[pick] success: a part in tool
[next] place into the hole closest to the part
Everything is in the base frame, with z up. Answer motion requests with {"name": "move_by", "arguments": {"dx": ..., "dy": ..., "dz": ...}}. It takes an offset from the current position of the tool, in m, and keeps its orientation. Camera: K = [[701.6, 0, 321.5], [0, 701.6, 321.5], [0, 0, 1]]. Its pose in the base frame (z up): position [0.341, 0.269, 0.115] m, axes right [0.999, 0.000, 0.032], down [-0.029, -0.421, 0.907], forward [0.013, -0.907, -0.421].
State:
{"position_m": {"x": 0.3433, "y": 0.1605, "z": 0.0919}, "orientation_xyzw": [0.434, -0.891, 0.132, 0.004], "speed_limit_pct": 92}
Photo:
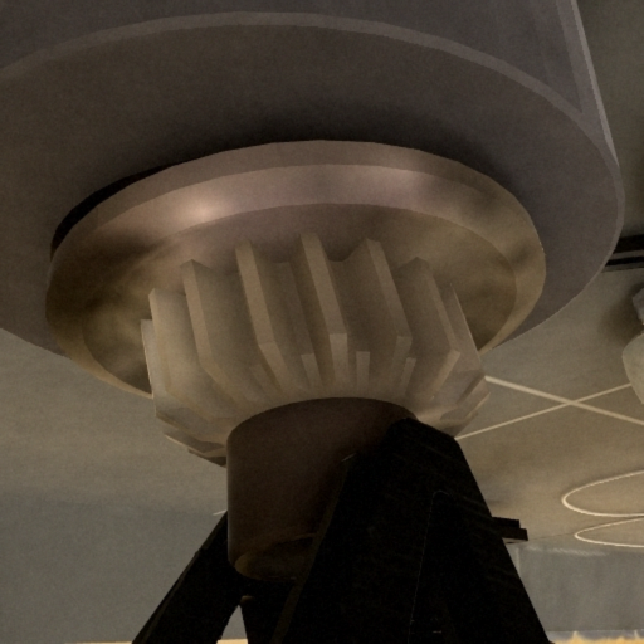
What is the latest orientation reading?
[0.434, -0.891, 0.132, 0.004]
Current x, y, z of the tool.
{"x": 0.3433, "y": 0.1605, "z": 0.0919}
